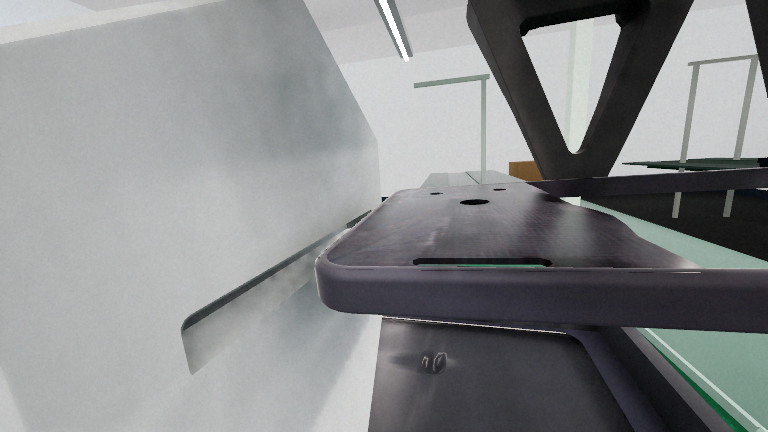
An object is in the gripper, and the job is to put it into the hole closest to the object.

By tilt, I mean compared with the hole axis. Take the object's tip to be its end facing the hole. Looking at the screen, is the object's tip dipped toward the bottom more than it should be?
Yes
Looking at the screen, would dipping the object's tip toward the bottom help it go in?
No
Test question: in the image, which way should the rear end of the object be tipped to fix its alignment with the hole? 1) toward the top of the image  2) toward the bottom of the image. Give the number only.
2
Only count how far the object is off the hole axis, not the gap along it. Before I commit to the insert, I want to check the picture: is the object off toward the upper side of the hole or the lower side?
It's off toward the upper side in the picture.
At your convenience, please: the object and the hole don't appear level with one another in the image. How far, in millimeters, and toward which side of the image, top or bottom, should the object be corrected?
Toward the bottom, 8 mm
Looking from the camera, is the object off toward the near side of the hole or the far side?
Far side
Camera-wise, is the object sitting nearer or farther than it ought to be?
farther
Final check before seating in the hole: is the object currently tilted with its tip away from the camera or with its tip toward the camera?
It is tilted with its tip 3° toward the camera.
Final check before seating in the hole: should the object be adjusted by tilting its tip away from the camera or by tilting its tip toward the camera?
It should be adjusted by tilting its tip 3° away from the camera.
